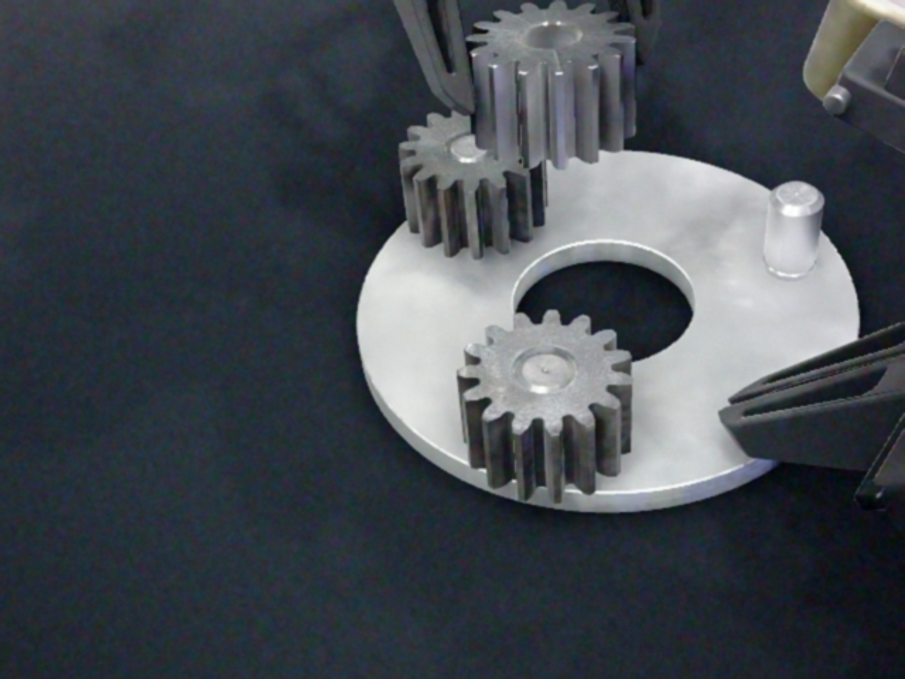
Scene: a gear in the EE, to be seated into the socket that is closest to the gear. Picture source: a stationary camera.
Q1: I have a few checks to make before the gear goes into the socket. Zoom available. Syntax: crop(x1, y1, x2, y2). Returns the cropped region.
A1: crop(250, 0, 800, 550)
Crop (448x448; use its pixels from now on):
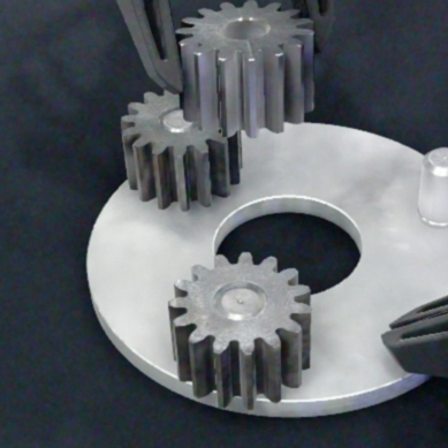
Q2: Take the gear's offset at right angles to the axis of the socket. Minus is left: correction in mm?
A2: 12.5 mm
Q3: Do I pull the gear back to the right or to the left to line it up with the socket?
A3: right
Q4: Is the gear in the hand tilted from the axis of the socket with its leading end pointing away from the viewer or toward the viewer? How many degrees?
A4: toward, 7.9°
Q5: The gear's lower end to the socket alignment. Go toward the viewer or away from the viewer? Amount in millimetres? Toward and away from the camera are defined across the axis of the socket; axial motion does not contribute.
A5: toward, 10.8 mm
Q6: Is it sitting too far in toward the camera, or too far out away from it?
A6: Too far out away from it
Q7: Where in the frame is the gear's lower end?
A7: (246, 105)
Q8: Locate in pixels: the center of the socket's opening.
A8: (287, 244)
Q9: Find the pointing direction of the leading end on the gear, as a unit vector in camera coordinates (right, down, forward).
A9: [0.07, 0.80, 0.59]
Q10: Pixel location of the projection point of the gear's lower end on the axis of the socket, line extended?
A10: (287, 125)
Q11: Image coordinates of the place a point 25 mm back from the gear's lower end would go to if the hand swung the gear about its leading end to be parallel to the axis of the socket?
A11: (244, 37)
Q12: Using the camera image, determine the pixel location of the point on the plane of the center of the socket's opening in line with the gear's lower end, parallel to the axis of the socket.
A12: (250, 223)
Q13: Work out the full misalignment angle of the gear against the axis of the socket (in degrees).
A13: 7.9°
